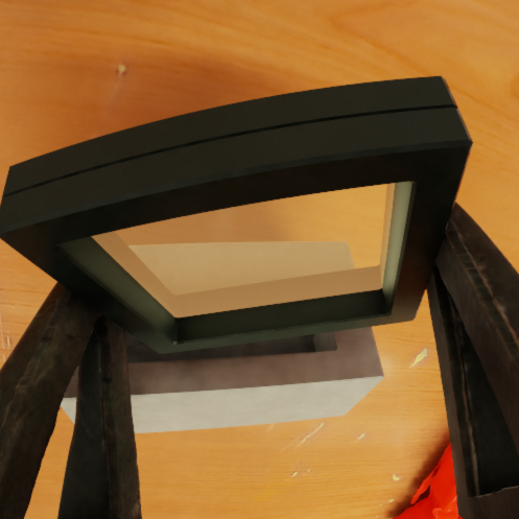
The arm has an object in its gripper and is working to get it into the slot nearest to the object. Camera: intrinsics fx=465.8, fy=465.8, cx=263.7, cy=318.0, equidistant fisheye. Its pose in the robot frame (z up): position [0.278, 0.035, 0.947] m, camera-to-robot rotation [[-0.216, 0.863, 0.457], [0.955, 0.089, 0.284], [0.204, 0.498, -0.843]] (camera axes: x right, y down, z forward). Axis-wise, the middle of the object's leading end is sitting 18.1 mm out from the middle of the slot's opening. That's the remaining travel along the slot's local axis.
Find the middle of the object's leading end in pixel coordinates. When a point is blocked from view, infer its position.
x=281, y=315
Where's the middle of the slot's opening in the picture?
x=220, y=334
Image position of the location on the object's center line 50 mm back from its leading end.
x=237, y=215
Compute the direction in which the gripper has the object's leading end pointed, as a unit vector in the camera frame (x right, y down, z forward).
[0.18, 0.33, 0.93]
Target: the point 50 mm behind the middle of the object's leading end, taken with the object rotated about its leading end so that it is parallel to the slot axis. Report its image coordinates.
x=334, y=180
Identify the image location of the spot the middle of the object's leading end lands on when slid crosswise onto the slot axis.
x=225, y=304
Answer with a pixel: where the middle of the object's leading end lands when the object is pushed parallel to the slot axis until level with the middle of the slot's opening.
x=269, y=344
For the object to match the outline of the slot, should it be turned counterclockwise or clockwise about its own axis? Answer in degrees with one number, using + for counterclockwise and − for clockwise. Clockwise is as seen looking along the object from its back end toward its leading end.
4
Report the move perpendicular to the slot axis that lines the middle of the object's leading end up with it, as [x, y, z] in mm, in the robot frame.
[0.2, -14.6, -3.4]
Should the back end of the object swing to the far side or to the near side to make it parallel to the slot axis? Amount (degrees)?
far side, 14°
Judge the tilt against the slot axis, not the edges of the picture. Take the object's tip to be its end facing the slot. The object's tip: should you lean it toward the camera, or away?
toward
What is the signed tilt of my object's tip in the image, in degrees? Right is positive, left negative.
17°
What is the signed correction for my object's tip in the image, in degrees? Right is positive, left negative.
-17°
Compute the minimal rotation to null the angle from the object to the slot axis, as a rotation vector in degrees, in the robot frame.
[-10, -8, -18]
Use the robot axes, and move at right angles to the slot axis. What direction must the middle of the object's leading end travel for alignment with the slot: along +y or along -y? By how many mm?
-y, 14.6 mm
